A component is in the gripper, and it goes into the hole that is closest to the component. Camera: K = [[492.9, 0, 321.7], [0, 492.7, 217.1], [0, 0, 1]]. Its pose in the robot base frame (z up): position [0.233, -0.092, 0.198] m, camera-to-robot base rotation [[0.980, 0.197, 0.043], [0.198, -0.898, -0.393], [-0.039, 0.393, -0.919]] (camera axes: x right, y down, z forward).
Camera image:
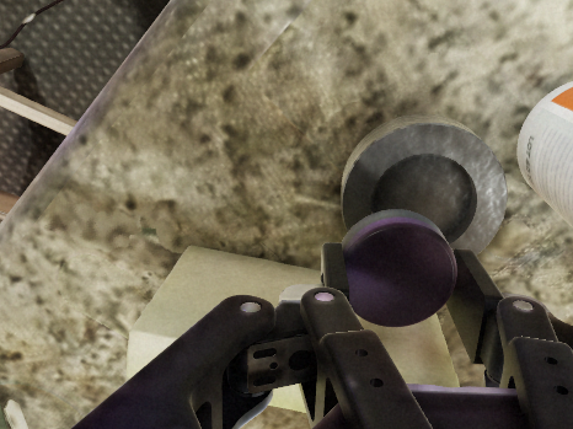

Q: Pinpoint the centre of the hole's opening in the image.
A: (423, 204)

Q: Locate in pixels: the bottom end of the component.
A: (392, 260)

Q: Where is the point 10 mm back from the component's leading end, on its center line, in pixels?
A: (396, 273)

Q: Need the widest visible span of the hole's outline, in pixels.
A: 107 px

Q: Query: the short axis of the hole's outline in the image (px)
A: 96 px

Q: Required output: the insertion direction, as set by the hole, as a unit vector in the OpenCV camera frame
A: [0.04, -0.39, 0.92]

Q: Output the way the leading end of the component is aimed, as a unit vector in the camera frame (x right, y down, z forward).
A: [-0.03, -0.38, 0.93]

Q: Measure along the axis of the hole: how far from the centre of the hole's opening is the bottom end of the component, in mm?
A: 25.0 mm

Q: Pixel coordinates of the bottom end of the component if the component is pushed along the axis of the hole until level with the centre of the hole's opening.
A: (386, 230)

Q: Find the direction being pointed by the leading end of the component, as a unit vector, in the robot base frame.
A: [-0.06, -0.03, -1.00]

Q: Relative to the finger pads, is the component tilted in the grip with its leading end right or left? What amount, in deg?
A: Left, 1°

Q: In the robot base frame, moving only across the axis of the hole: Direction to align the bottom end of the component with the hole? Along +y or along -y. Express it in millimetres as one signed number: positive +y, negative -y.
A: 13.9

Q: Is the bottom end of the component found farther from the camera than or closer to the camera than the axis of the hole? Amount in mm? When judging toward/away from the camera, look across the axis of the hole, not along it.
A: Farther, 6.5 mm

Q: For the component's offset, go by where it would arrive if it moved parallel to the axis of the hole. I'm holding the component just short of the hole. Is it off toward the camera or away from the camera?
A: It's off away from the camera.

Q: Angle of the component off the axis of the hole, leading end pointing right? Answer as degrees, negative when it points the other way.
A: -4

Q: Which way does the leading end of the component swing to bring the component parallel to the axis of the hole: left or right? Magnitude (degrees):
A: Right, 4°

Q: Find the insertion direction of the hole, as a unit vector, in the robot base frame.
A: [0.00, 0.00, -1.00]

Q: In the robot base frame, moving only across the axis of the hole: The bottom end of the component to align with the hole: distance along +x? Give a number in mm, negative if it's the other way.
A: 11.3
